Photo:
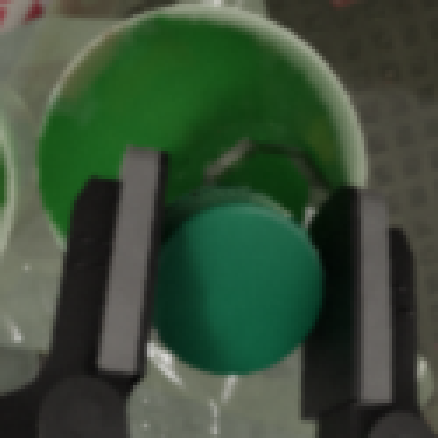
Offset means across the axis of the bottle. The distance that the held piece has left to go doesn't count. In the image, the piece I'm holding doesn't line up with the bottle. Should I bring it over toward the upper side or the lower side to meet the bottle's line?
upper

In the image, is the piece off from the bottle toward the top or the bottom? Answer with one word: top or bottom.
bottom

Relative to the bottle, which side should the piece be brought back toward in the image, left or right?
Right
